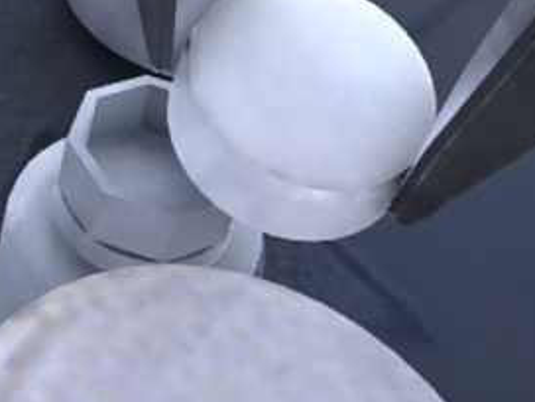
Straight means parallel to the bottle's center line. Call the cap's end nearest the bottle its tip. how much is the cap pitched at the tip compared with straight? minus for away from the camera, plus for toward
-13°
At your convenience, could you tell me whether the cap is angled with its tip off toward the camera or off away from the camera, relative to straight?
Away
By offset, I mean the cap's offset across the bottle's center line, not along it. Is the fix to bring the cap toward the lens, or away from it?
Away from the lens, 1.0 mm.
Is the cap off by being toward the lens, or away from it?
Toward the lens, 1.0 mm.
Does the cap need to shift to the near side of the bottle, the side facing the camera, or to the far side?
far
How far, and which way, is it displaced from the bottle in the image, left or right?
13.0 mm right
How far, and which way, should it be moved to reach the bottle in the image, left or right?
13.0 mm left
